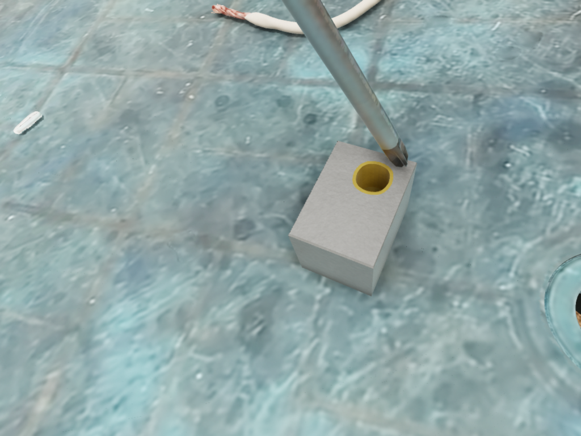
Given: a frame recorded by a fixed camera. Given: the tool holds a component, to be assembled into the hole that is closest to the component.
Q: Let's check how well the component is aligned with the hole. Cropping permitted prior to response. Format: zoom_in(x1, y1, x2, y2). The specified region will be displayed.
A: zoom_in(290, 100, 480, 290)
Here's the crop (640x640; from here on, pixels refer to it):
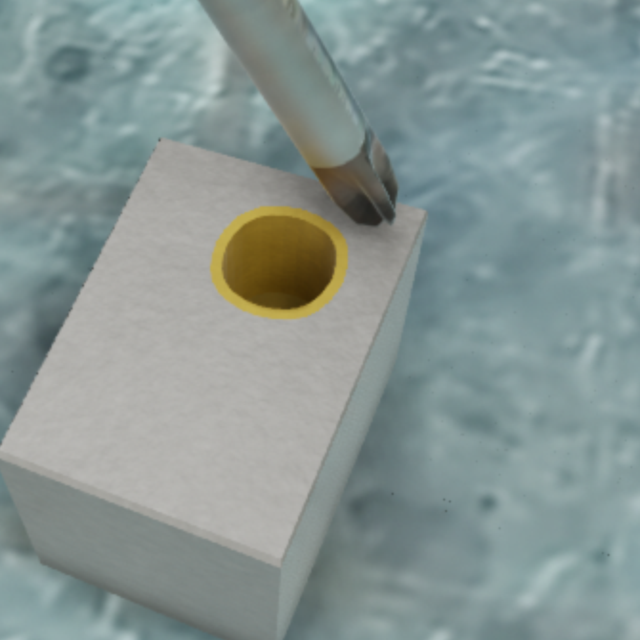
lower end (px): [385, 218]
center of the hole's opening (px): [278, 261]
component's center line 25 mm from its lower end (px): [281, 52]
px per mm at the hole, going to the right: 11.0
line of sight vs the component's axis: 36.7 degrees
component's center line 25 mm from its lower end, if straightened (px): [418, 22]
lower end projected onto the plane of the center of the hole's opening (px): [383, 229]
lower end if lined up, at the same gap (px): [279, 250]
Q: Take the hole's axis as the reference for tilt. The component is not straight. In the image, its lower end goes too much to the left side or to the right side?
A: right
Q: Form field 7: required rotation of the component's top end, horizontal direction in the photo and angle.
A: Right, 22.7°
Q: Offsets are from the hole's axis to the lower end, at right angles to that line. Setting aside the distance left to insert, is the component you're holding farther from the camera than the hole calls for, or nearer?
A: Farther
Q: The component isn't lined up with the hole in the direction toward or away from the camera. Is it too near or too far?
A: Too far
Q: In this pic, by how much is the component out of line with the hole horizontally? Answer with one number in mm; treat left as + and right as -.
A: -9.0 mm
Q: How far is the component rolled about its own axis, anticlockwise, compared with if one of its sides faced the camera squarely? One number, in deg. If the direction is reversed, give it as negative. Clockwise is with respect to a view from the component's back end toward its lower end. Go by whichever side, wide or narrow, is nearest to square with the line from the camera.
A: -31.1
